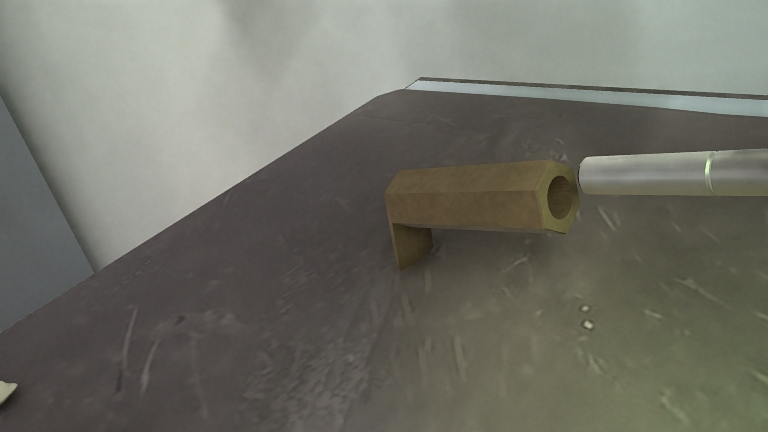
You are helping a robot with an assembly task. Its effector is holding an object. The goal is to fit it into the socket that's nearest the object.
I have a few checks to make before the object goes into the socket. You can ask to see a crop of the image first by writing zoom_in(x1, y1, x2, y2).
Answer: zoom_in(480, 70, 690, 280)
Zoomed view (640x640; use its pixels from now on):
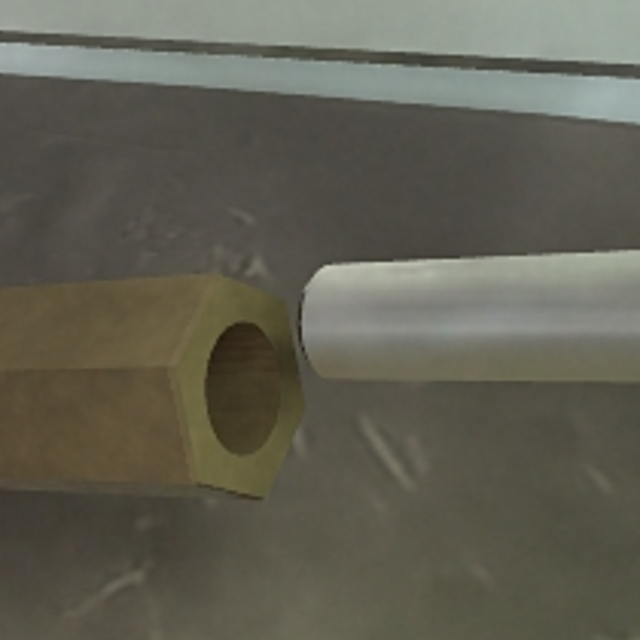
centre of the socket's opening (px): (244, 388)
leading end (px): (322, 322)
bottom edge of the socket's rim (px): (244, 456)
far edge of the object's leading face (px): (351, 322)
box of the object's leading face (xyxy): [292, 265, 350, 378]
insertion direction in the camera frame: [-0.65, -0.02, 0.76]
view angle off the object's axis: 61°
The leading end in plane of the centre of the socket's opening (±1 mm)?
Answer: no
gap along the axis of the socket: 6.4 mm
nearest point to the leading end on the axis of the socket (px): (324, 387)
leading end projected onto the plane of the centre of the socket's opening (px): (242, 325)
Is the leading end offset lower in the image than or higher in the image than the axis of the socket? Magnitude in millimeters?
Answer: higher, 4.6 mm
